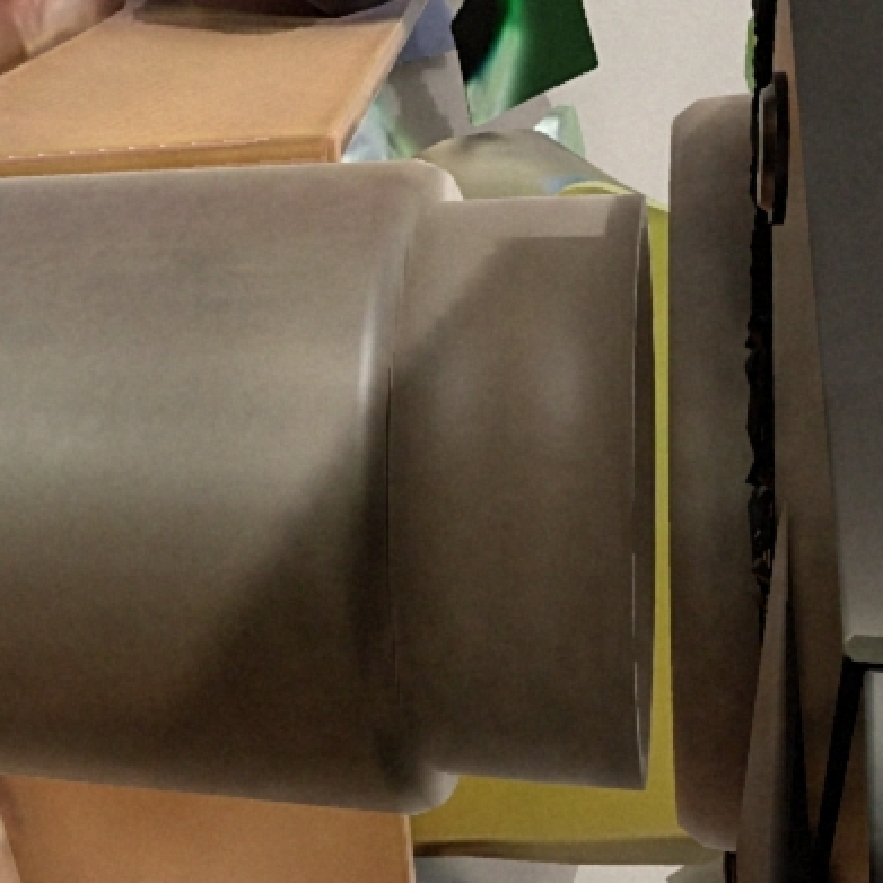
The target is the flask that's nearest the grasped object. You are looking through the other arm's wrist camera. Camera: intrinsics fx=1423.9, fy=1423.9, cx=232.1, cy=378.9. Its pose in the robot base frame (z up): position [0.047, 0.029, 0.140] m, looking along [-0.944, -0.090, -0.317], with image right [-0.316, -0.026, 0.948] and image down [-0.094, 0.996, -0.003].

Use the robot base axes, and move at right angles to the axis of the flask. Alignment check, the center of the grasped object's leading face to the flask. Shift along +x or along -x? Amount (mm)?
Hard to tell from this view: somewhere between 24 mm -x and 5 mm -x. I'd look again from closer, or from another side.

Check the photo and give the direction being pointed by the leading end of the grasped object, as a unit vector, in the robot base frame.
[0.00, 0.01, -1.00]

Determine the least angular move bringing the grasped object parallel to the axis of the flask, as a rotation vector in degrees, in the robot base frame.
[0, 0, 0]

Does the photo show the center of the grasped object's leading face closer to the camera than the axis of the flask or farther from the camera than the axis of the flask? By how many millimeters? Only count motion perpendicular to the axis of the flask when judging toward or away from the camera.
Can't tell exactly from this view: somewhere between 21 mm closer and 0 mm. I'd look again from closer, or from another side.

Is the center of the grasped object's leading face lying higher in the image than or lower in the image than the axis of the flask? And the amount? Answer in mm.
2 mm higher

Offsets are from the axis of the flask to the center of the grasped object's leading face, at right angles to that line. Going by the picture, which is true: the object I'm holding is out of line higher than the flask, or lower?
higher

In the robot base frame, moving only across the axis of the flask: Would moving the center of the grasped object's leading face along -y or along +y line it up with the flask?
+y
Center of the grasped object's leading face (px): [677, 466]
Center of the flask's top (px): [646, 493]
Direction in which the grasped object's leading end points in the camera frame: [-0.95, 0.01, 0.32]
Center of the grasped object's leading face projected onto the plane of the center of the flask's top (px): [642, 465]
